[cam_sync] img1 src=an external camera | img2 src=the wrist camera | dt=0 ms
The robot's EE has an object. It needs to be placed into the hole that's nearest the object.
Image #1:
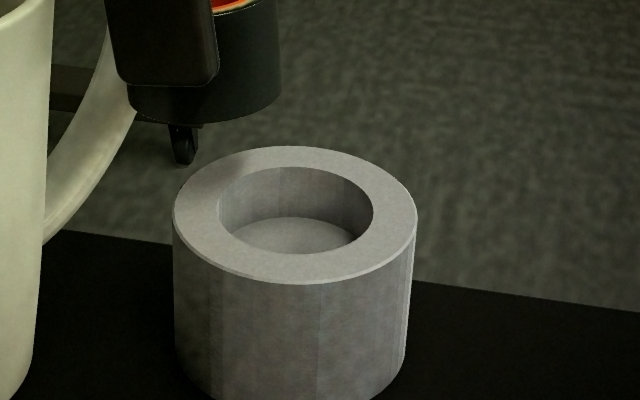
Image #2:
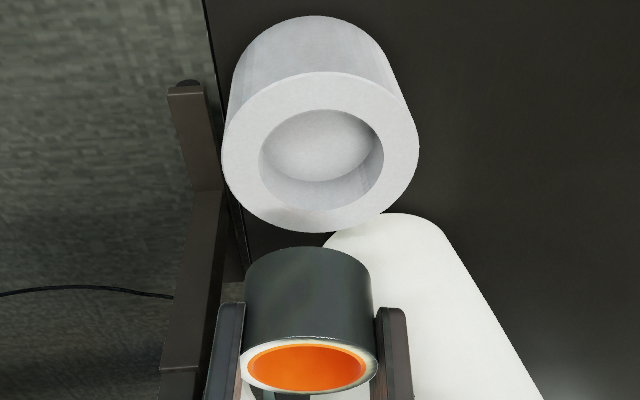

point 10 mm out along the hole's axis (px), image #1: [296, 172]
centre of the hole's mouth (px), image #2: [321, 164]

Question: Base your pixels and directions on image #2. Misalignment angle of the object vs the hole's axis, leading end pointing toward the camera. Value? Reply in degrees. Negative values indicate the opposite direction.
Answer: 5.9

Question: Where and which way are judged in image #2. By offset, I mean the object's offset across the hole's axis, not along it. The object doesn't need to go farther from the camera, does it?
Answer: No, it doesn't.

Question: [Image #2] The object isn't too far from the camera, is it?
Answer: Yes, it is.

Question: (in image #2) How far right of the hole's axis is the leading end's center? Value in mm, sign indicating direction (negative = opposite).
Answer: -7.0
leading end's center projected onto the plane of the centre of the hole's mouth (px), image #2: [304, 222]
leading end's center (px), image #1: [205, 91]
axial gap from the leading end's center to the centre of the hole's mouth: 24.9 mm
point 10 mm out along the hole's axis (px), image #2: [324, 186]
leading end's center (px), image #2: [307, 283]
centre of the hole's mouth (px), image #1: [295, 208]

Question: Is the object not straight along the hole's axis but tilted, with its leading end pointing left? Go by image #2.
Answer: no

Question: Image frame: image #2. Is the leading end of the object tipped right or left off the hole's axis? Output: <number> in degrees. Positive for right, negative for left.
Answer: 4.0
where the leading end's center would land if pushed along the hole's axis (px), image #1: [206, 181]

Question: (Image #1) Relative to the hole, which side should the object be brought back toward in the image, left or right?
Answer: Right

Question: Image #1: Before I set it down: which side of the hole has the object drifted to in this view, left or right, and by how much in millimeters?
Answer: Left, 21.3 millimeters

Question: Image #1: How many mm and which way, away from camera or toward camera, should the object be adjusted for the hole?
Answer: 11.1 mm toward the camera.
